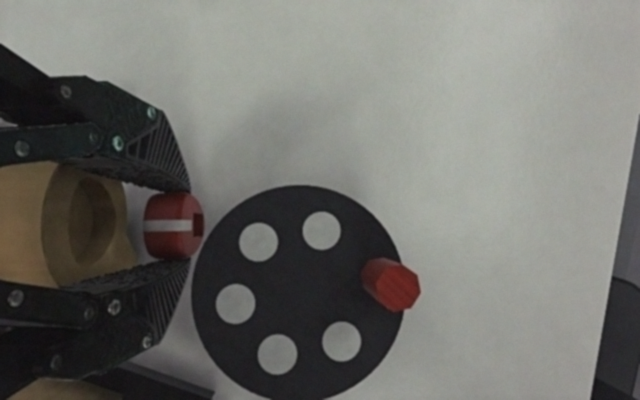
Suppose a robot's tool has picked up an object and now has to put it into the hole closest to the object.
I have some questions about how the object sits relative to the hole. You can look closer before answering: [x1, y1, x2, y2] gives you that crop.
[50, 120, 280, 350]
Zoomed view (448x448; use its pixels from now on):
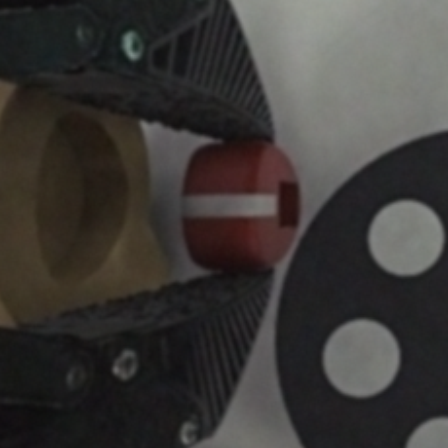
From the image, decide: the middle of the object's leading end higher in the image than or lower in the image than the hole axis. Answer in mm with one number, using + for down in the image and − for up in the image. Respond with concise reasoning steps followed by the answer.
Leading end at [210, 206], hole at [84, 197]
Gap along the axis ≈ 18.2 mm
Pushed straight in, it lands at [137, 206]
Its miss has a component of 8.2 px down in the image
Scale that way ≈ 4.17 px/mm
Offset = 8.2 / 4.17 = 2.0 mm
Final answer: +2.0
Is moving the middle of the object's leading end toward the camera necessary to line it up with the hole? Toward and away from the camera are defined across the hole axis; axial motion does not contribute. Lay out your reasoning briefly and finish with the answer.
Leading end at [210, 206], hole at [84, 197]
Gap along the axis ≈ 18.2 mm
Pushed straight in, it lands at [137, 206]
Its miss has a component of 53.0 px away from the camera
Scale that way ≈ 2.13 px/mm
Offset = 53.0 / 2.13 = 24.9 mm
Final answer: Yes
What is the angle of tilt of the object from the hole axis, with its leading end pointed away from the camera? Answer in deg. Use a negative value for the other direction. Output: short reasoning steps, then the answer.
If it were straight, the object would be seen about 70° from end-on
It's seen about 63° from end-on
Its back end leans 70 - 63 = 7° toward the camera, so its leading end points away from the camera
Final answer: +7
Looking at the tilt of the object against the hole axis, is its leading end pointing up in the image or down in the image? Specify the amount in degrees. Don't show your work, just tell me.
Down, 1 degree
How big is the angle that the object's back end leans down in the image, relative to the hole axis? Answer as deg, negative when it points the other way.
-1
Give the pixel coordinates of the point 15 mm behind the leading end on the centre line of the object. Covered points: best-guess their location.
[266, 205]
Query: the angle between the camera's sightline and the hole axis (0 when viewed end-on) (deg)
62 degrees
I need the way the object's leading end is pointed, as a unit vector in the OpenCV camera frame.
[-1.00, 0.02, 0.06]
